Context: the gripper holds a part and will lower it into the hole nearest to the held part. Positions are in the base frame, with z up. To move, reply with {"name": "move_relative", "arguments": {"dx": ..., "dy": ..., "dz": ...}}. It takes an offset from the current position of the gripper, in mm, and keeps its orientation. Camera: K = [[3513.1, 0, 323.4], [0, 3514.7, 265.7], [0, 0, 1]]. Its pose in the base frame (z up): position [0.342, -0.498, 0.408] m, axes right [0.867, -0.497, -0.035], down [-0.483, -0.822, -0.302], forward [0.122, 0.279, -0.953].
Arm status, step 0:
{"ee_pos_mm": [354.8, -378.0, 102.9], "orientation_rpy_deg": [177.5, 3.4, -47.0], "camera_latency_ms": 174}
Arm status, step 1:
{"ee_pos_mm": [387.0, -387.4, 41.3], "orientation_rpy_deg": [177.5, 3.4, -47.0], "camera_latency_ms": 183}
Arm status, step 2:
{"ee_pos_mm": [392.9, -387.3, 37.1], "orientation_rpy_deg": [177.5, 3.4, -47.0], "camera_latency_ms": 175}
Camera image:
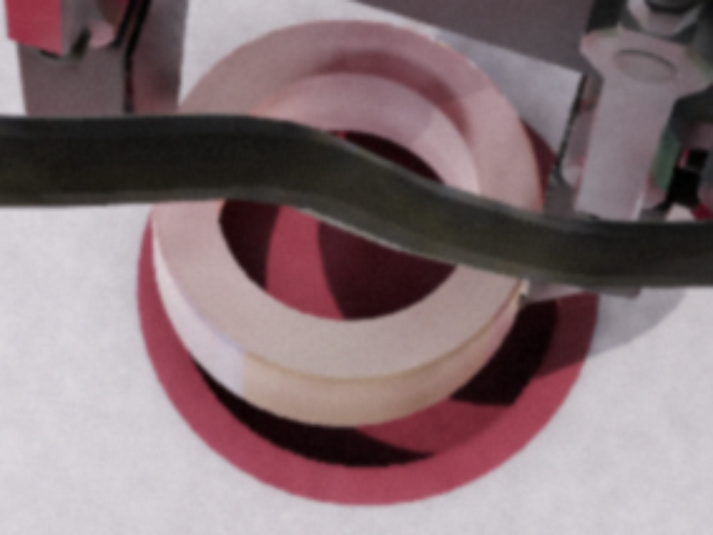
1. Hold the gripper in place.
{"name": "move_relative", "arguments": {"dx": 0.0, "dy": 0.0, "dz": 0.0}}
